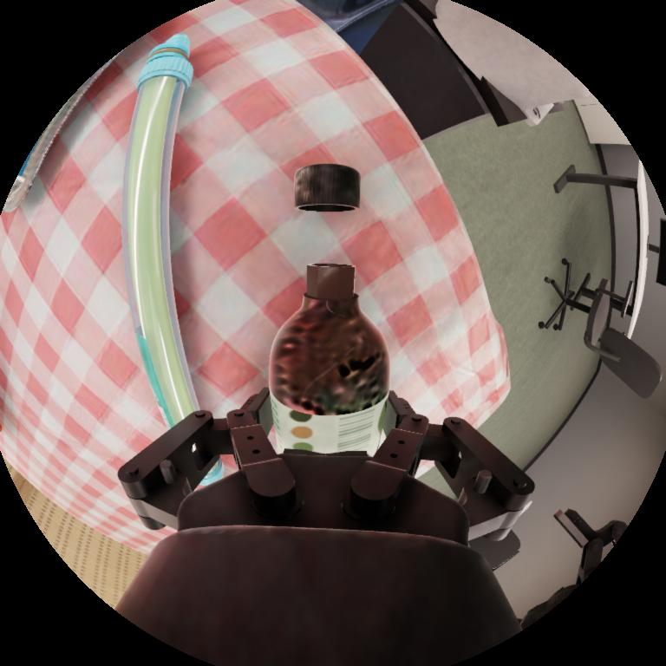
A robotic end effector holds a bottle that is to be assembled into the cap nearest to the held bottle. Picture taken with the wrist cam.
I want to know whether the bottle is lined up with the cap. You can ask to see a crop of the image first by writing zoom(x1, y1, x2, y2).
zoom(220, 190, 460, 430)
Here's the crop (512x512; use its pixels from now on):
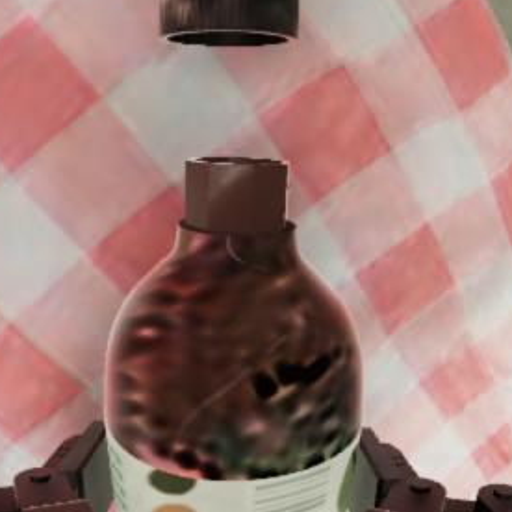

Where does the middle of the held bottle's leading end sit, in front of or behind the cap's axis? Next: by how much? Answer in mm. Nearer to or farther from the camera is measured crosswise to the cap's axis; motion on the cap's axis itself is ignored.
Can't tell exactly from this view: probably between 2 mm in front and 11 mm behind. I'd look again from closer, or from another side.

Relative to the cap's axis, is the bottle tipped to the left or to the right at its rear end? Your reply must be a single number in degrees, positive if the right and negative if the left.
-0.5

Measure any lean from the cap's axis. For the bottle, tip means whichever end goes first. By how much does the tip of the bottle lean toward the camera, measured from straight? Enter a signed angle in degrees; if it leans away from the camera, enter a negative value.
-2.0°

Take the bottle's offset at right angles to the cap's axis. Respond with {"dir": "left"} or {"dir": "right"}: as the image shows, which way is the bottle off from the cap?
{"dir": "right"}
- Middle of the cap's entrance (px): [228, 39]
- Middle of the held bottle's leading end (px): [238, 160]
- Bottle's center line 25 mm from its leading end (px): [236, 269]
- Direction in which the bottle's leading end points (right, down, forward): [0.03, -0.94, -0.34]
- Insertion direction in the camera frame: [0.02, -0.93, -0.38]
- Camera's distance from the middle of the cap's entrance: 11.1 cm
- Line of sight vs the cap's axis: 82.8°

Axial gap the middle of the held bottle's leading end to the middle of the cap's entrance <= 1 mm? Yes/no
No
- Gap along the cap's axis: 26 mm
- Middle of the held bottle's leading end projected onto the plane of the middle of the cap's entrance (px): [240, 42]
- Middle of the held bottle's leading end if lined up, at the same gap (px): [226, 162]
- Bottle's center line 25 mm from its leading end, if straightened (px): [237, 268]
